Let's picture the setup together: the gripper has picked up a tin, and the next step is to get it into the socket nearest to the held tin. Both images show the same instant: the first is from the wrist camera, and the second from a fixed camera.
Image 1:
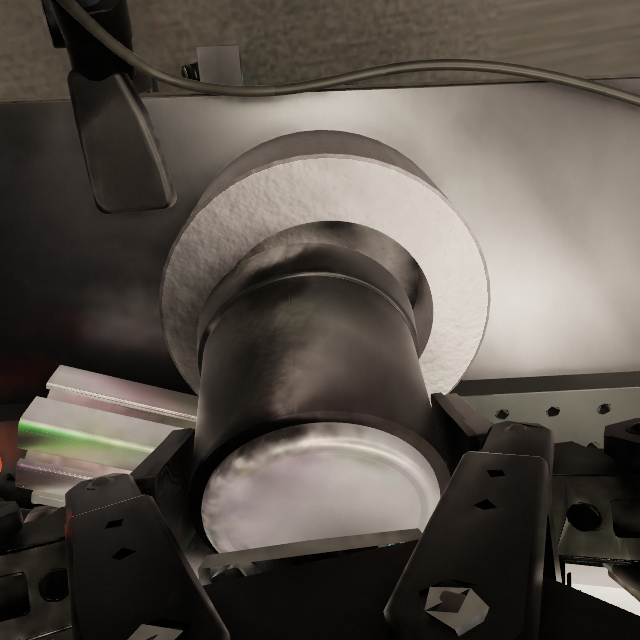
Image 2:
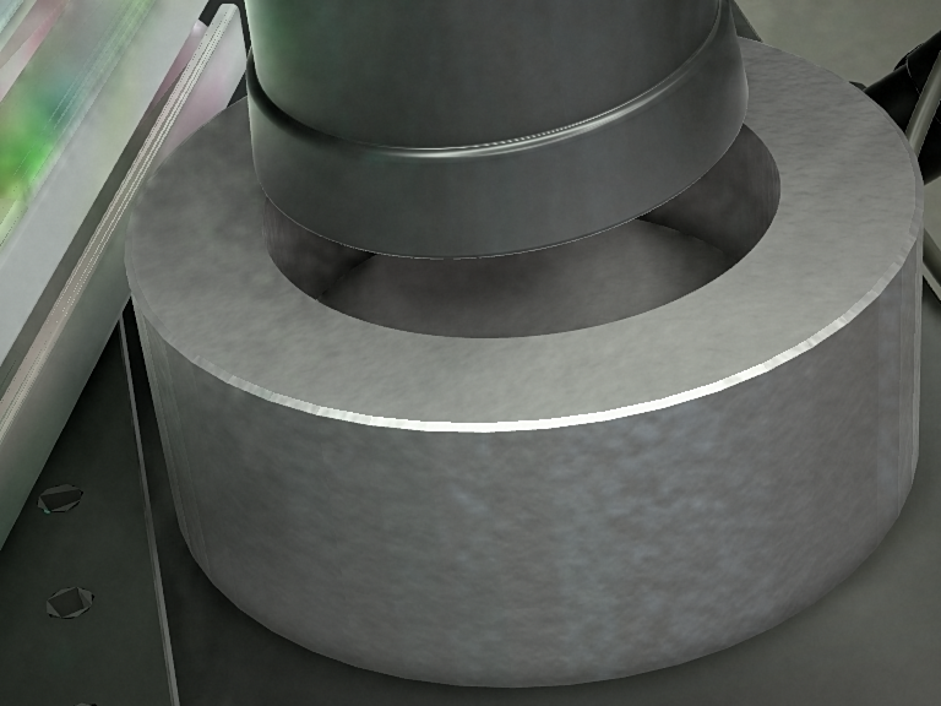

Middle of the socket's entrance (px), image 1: x=326, y=323
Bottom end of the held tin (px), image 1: x=307, y=339
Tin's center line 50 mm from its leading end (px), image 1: x=314, y=448
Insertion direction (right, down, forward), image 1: [-0.03, -0.49, 0.87]
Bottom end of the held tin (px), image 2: x=499, y=118
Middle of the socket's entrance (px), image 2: x=519, y=192
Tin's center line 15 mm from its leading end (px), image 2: x=485, y=31
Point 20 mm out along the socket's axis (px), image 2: x=508, y=73
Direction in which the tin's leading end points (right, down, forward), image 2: [0.15, 0.80, 0.59]
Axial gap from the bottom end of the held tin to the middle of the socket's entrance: 9.2 mm
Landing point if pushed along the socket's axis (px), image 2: x=504, y=171
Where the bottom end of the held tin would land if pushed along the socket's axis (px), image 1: x=307, y=326
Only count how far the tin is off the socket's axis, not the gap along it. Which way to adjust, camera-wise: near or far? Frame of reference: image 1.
Near.
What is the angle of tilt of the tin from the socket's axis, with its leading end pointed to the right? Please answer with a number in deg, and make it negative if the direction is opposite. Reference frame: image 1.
-2
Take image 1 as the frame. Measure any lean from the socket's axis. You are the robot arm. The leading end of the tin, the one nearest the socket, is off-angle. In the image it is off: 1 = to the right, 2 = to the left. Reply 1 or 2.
2
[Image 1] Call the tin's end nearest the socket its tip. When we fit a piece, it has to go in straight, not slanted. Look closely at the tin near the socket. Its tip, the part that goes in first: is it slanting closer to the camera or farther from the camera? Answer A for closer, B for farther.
A
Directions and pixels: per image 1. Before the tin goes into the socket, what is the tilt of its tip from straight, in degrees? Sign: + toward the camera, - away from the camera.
+4°
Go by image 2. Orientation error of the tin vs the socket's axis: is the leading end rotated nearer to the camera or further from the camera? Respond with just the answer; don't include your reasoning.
Further
